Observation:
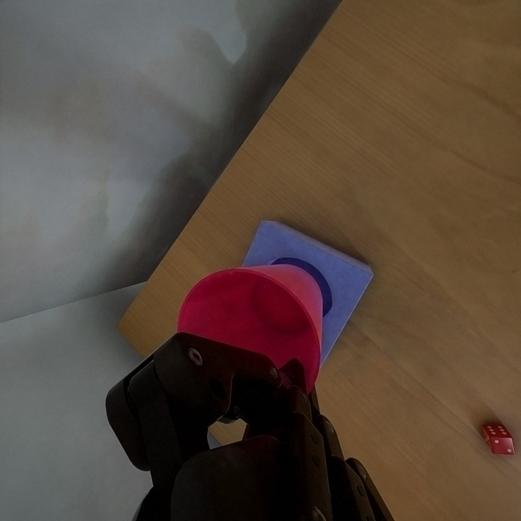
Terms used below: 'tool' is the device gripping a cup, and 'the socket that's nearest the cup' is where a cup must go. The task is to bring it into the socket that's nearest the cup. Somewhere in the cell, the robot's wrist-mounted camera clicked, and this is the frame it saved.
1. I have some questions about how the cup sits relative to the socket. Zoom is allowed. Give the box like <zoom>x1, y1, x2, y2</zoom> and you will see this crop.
<zoom>200, 220, 360, 380</zoom>
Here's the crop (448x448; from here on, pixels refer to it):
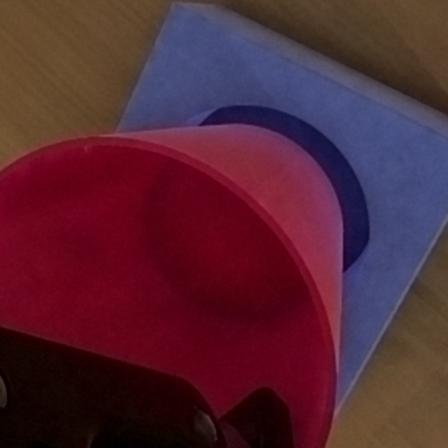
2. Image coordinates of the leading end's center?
(240, 224)
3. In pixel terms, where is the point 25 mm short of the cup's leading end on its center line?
(214, 250)
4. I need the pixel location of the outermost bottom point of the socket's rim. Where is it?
(245, 338)
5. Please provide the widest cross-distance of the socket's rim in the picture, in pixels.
242 px
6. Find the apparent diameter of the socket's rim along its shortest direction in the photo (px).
225 px
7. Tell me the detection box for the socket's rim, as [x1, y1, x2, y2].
[135, 105, 369, 338]
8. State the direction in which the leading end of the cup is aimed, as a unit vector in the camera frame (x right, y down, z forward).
[0.35, -0.14, 0.93]
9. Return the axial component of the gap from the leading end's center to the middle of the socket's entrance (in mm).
4.0 mm
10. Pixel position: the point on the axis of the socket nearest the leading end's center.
(243, 227)
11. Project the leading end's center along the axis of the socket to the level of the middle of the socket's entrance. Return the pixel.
(243, 220)
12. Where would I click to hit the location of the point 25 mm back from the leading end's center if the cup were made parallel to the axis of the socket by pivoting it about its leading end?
(217, 248)
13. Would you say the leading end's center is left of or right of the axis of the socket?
Left
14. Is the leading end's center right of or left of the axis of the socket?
Left
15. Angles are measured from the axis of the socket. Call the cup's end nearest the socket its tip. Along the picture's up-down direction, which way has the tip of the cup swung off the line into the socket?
Upward
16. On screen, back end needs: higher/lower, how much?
Higher, 2°
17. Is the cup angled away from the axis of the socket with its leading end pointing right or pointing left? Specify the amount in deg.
Right, 2 degrees
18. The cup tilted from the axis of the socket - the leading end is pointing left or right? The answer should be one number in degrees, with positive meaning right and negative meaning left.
2
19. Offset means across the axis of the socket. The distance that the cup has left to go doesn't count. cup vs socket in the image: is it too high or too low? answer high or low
high
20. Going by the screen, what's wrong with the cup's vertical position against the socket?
It's high
